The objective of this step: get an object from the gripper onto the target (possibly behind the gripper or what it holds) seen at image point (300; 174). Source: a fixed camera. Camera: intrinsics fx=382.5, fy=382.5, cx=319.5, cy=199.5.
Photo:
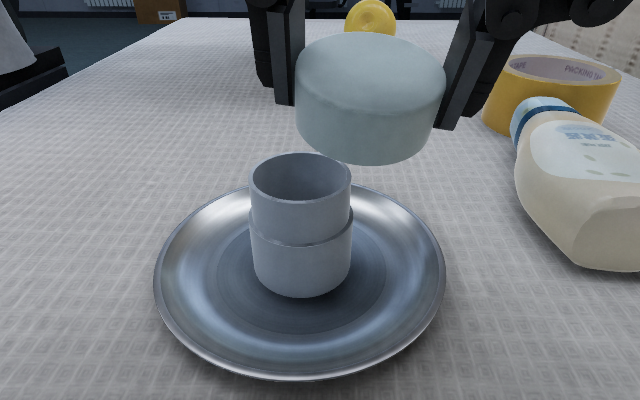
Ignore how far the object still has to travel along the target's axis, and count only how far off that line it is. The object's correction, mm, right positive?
-24.9 mm
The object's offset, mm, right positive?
24.9 mm
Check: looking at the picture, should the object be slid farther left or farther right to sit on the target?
Farther left
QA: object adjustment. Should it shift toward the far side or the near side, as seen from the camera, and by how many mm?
Far side, 5.7 mm
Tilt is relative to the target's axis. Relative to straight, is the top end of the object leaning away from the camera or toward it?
It leans 15.4 degrees toward the camera.
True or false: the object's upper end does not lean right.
false
